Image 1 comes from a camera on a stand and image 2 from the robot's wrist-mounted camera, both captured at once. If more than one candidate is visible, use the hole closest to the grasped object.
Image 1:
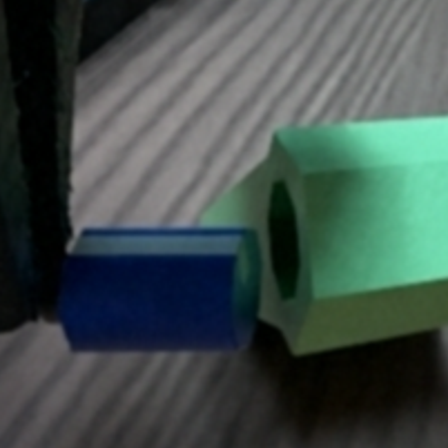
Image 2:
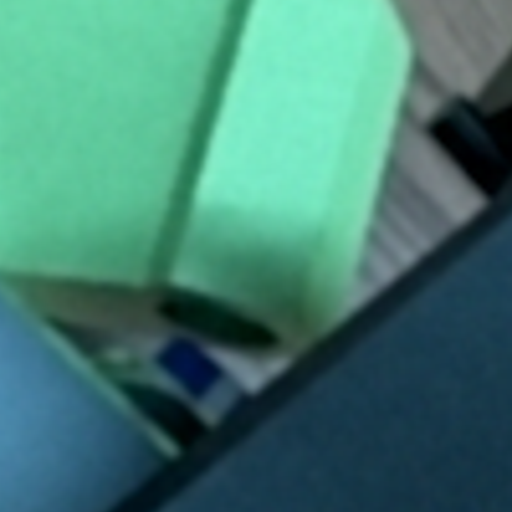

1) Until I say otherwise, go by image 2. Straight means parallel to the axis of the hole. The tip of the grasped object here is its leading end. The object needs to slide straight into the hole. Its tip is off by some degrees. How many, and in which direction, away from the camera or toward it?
5 degrees, toward the camera.
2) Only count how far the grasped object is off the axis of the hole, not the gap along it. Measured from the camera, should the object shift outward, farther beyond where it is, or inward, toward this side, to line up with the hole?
Inward
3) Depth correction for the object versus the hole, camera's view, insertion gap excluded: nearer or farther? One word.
nearer
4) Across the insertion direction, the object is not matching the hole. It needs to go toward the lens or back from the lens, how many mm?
Toward the lens, 6 mm.
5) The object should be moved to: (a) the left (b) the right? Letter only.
a
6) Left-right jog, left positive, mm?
2 mm
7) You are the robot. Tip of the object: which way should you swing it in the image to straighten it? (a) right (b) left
b
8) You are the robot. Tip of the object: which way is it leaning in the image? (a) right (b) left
a
